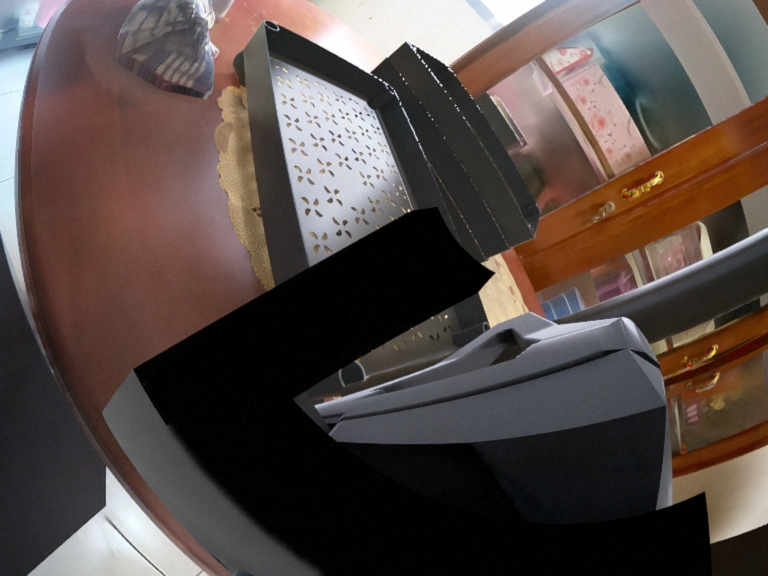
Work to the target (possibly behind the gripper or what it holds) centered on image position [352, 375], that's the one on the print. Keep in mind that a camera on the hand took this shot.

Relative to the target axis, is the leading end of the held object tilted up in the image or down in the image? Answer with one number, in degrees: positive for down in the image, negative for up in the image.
-0.5
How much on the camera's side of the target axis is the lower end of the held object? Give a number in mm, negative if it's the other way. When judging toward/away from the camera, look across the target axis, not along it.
+5
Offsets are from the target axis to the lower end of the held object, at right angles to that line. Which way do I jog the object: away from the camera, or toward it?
away
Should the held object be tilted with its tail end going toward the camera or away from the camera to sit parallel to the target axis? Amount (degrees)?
toward, 0.5 degrees
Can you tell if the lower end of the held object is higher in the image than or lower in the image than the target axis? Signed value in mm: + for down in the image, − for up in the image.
+10
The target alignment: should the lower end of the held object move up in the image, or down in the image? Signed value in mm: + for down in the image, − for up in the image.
-10
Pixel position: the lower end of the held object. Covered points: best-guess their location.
(351, 397)
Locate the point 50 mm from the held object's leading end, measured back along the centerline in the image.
(440, 379)
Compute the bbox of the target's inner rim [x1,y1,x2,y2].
[341, 361, 363, 389]
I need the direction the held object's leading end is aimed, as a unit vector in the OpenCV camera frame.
[-0.72, 0.35, 0.60]
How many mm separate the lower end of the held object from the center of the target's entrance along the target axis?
1 mm
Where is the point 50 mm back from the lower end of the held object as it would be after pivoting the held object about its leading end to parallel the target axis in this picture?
(439, 378)
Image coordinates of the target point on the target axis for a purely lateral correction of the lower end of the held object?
(354, 375)
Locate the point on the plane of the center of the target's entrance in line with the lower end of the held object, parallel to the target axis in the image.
(349, 398)
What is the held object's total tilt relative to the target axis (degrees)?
0.7 degrees
